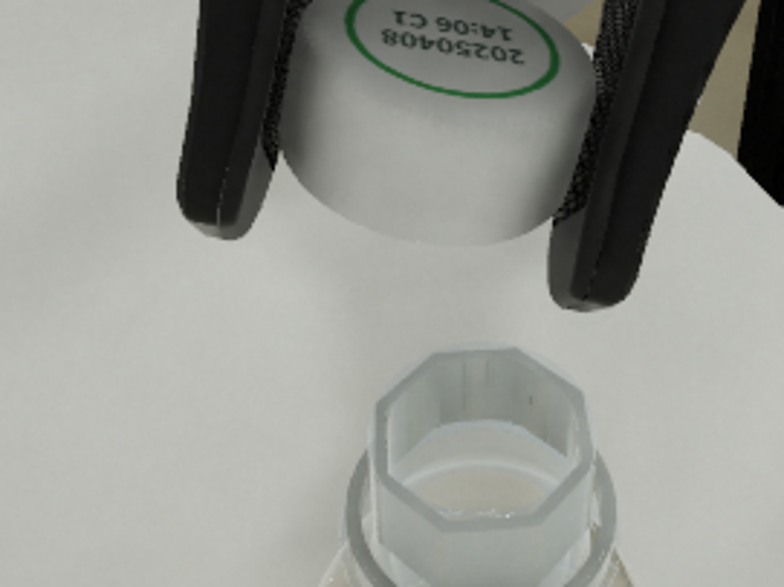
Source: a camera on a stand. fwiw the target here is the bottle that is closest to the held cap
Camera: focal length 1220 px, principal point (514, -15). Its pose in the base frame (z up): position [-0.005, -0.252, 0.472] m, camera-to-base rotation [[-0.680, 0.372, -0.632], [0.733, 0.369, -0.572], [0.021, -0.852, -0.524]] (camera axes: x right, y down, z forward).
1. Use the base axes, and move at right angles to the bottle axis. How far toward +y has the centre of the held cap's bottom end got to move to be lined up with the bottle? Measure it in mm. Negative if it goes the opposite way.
+12.7
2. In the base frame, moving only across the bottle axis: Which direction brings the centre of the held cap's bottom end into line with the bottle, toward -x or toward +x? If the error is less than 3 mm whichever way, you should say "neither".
+x
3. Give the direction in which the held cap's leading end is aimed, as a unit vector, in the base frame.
[0.21, -0.09, -0.97]
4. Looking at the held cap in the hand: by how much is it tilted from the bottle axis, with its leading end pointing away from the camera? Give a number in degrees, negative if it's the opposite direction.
-5
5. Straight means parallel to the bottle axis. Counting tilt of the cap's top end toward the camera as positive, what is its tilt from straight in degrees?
-5°
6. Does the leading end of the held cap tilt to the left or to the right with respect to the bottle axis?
Left
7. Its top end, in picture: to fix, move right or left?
left
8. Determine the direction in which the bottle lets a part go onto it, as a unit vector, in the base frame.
[0.00, 0.00, -1.00]
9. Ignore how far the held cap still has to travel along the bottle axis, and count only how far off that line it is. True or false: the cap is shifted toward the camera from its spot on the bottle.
False
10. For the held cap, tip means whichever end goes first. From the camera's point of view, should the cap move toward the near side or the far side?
Toward the near side.
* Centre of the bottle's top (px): (482, 428)
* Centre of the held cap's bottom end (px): (425, 151)
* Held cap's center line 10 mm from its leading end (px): (444, 72)
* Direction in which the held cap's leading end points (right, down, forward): [-0.23, 0.87, 0.43]
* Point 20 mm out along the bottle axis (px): (483, 298)
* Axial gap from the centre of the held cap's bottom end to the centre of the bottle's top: 29.5 mm
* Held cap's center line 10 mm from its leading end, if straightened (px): (423, 75)
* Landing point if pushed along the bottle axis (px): (429, 345)
